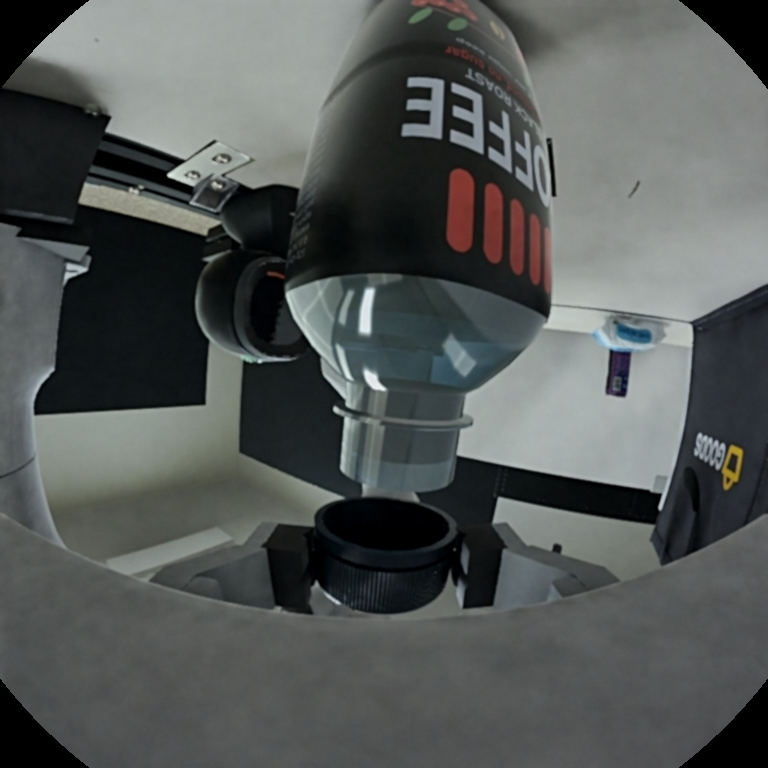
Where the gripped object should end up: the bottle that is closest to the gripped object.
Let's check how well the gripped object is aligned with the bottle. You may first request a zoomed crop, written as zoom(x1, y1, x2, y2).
zoom(280, 330, 540, 590)
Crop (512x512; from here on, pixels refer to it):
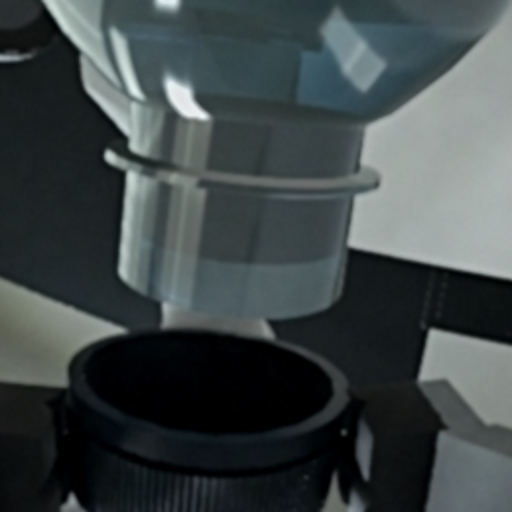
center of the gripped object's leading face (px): [208, 373]
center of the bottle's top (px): [230, 275]
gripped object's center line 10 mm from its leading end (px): [203, 435]
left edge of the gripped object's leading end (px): [71, 356]
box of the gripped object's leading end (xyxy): [67, 326, 349, 443]
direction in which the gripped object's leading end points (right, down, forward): [0.08, -1.00, -0.01]
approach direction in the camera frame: [0.10, -0.99, -0.08]
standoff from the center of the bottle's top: 11.7 mm
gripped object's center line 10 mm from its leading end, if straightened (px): [201, 432]
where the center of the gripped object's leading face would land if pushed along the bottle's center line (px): [218, 297]
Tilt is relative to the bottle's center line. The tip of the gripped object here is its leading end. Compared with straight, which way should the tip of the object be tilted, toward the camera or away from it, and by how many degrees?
Toward the camera, 4°
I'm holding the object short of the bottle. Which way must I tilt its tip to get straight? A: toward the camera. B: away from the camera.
A
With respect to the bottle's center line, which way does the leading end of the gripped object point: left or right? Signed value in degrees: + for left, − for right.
+2
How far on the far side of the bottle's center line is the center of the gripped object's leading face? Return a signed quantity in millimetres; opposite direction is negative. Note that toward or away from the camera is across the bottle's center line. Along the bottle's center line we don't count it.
-9.6
